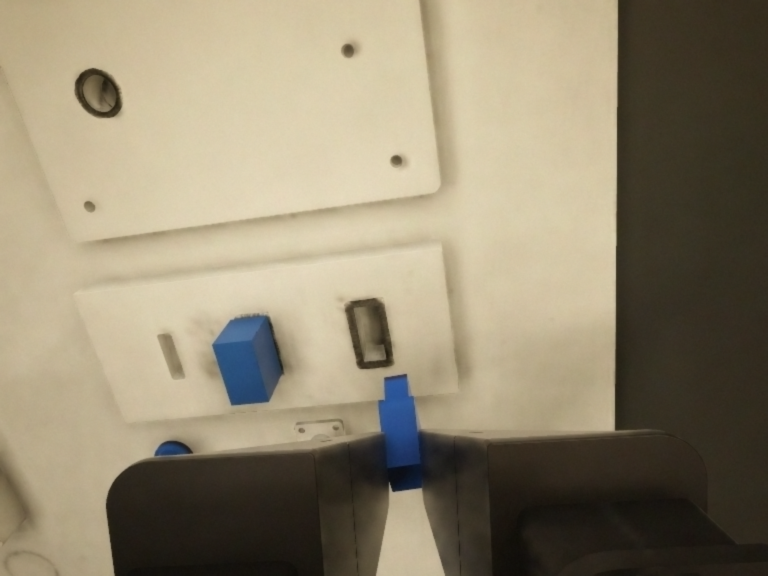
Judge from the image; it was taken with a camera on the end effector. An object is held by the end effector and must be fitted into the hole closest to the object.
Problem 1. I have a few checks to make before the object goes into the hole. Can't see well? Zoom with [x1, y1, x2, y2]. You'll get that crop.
[320, 240, 590, 510]
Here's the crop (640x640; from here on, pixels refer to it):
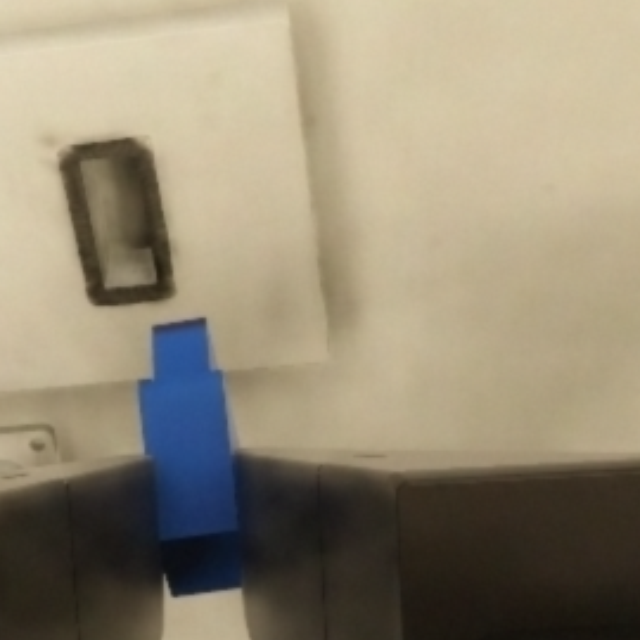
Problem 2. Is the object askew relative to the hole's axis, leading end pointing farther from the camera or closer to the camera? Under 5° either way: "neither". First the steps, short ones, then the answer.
Leading end at (192, 375)
20 mm back along its center line: (201, 512)
If it were straight, that would be at (184, 485)
The difference has a component of 27.9 px farther from the camera
At about 7.45 px/mm, that's 27.9 / 7.45 = 3.7 mm
Its rear end leans asin(3.7 / 20) = 11° that way, so its leading end points closer to the camera
=> closer
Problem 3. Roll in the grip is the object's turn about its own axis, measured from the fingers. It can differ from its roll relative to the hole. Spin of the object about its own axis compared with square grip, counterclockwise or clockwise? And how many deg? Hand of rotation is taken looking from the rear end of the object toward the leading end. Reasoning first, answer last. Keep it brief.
Across its leading end, its midline runs from (166, 379) to (219, 371)
Square in the fingers, that would run from (166, 377) to (219, 374)
So it's rolled about 8° counterclockwise
=> 8° counterclockwise
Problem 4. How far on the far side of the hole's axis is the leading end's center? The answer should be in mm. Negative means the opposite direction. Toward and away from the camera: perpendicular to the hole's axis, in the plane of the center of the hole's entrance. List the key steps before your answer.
Leading end at (192, 375), hole at (118, 224)
Gap along the axis ≈ 17.0 mm
Pushed straight in, it lands at (198, 301)
Its miss has a component of 64.9 px farther from the camera
Scale that way ≈ 6.61 px/mm
Offset = 64.9 / 6.61 = 9.8 mm
=> 9.8
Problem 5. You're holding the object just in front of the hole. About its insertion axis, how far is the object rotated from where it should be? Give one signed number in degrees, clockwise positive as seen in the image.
-2°
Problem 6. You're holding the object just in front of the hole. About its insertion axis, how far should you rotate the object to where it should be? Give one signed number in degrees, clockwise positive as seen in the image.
+2°
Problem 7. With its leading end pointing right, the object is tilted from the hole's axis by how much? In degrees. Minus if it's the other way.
-7
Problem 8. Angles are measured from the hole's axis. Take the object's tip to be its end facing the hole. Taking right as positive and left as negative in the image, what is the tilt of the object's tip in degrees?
-7°
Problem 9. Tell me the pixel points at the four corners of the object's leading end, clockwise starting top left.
(151, 325), (205, 316), (231, 422), (180, 430)
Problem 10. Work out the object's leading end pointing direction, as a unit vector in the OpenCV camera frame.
[-0.02, -0.57, 0.82]
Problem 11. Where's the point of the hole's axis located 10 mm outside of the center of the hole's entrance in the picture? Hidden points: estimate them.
(110, 263)
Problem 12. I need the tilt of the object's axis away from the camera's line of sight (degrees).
46
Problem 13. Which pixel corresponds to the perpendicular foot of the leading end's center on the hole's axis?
(104, 293)
